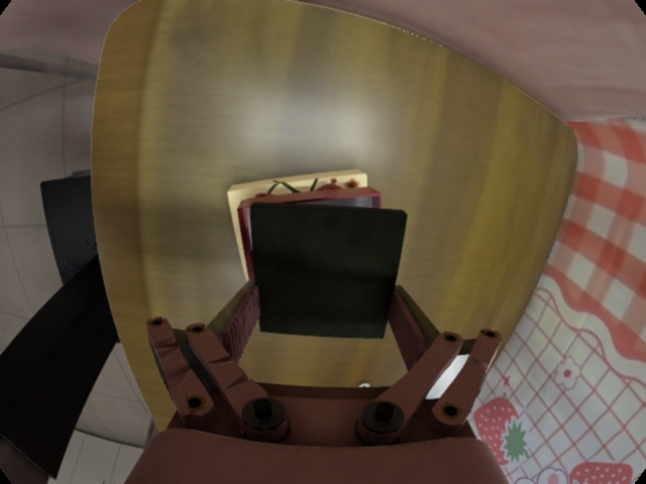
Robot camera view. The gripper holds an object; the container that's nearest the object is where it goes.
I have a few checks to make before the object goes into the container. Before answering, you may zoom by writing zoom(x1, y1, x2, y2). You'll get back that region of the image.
zoom(160, 100, 430, 370)
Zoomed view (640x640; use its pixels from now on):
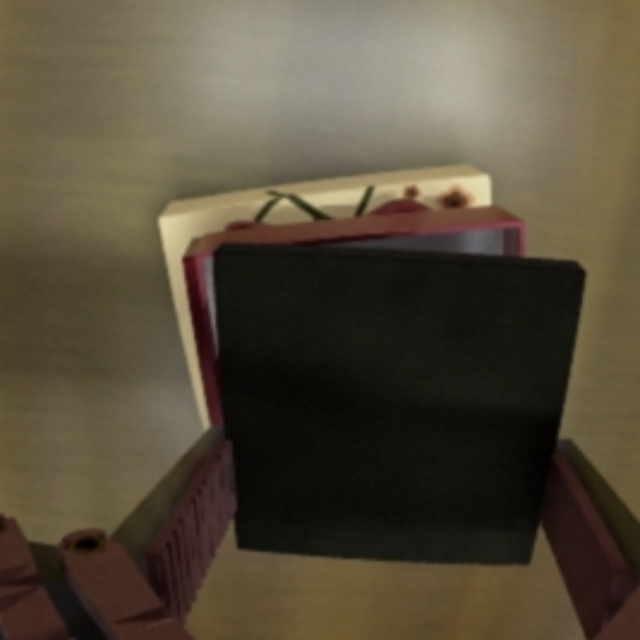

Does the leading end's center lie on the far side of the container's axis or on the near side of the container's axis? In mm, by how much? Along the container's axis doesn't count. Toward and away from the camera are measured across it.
near side, 3.1 mm

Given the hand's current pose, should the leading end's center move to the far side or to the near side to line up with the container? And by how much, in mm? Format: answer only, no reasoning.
far side, 3.1 mm

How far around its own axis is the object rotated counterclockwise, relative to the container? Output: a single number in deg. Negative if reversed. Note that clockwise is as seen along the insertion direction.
-6

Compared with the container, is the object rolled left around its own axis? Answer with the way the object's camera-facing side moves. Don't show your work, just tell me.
no

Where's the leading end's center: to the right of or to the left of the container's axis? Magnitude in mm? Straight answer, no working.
right, 1.7 mm

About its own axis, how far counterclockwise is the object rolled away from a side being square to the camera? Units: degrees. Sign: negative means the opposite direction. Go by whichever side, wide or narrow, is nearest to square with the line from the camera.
0

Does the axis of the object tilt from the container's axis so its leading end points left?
no
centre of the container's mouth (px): (375, 392)
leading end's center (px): (391, 414)
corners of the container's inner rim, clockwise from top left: (199, 258), (521, 225), (511, 492), (250, 532)
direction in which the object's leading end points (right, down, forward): [0.04, -0.39, 0.92]
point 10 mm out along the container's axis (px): (382, 410)
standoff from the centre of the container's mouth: 18.5 mm
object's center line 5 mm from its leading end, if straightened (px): (395, 425)
